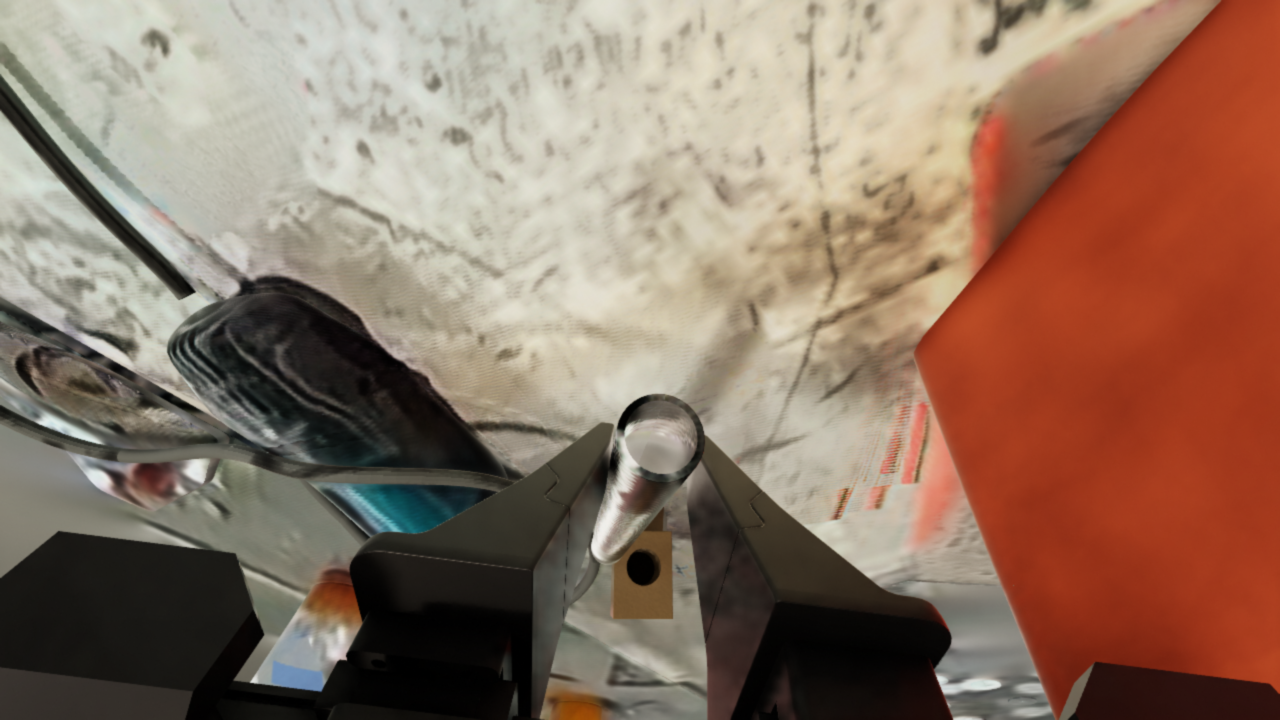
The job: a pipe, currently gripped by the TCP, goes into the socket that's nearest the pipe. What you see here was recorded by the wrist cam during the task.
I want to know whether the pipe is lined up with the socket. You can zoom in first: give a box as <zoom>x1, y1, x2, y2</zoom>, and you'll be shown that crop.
<zoom>520, 420, 720, 620</zoom>
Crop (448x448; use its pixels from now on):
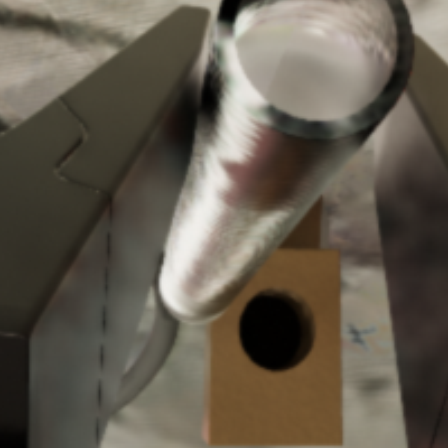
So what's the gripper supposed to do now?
Swing the pipe's back end 2 degrees toward the bottom of the picture, pivoting on its leading end. Shift the pipe 24.5 mm right and 11.5 mm toward the bottom of the picture. Then push it straight in.
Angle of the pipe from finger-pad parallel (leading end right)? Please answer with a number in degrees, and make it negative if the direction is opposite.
-3
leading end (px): (197, 284)
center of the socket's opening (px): (277, 328)
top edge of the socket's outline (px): (277, 287)
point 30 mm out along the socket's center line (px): (287, 325)
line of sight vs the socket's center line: 5 degrees
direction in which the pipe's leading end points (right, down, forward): [-0.10, 0.41, 0.90]
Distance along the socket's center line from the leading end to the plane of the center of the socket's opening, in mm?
Can't tell exactly when looking along the axis: about 0 to 26 mm. A side view would settle it.
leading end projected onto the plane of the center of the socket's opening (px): (195, 287)
